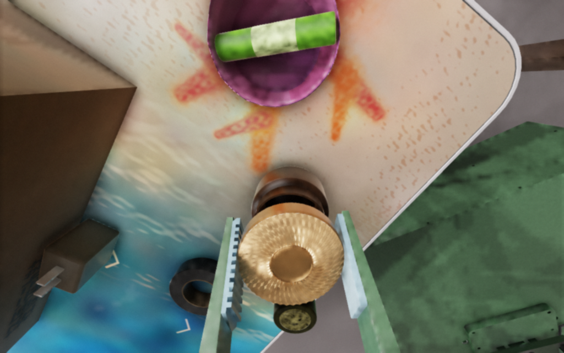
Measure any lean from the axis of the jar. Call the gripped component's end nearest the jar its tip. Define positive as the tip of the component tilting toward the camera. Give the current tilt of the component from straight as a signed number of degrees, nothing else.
-7

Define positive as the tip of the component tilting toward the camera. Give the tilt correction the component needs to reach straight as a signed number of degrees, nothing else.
7

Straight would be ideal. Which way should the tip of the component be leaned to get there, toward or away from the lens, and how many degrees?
Toward the lens, 7°

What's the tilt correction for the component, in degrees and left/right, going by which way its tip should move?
3° right

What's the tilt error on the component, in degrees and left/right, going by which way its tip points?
3° left
